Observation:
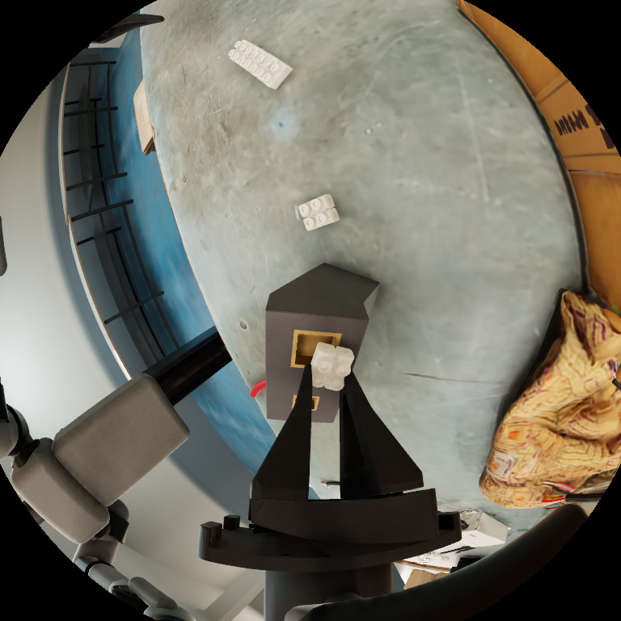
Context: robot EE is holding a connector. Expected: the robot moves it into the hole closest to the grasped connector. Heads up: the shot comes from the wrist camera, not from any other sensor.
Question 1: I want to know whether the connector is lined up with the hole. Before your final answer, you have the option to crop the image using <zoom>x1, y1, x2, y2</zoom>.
<zoom>270, 310, 380, 420</zoom>
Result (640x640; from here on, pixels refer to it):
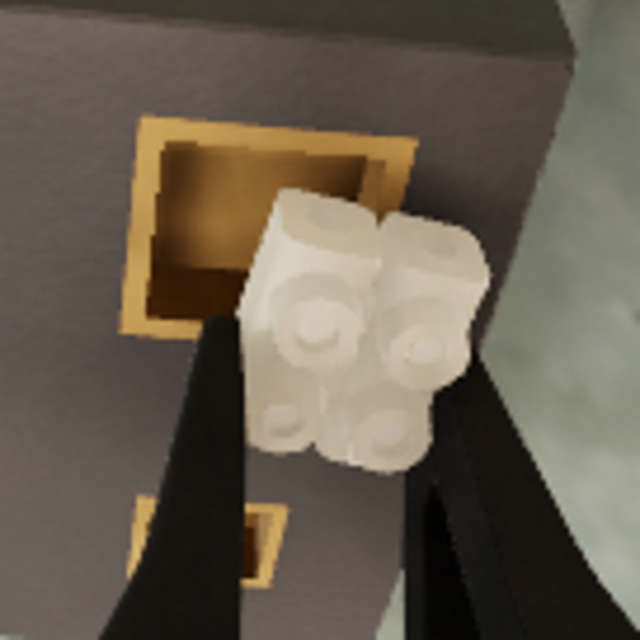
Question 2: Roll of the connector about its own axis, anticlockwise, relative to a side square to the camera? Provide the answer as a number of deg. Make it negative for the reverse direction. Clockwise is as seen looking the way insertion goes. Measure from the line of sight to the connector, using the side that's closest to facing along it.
-27
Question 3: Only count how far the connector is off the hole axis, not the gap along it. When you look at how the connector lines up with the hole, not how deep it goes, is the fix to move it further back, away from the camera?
No
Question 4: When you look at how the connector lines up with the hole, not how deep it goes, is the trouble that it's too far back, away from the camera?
Yes
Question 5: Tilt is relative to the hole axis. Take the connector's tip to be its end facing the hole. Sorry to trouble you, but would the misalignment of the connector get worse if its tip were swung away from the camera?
Yes
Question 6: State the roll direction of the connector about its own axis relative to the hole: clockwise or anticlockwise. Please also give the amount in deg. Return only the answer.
clockwise, 10 degrees
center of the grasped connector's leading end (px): (339, 305)
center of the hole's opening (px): (260, 243)
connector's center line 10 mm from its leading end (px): (349, 362)
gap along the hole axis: 5 mm
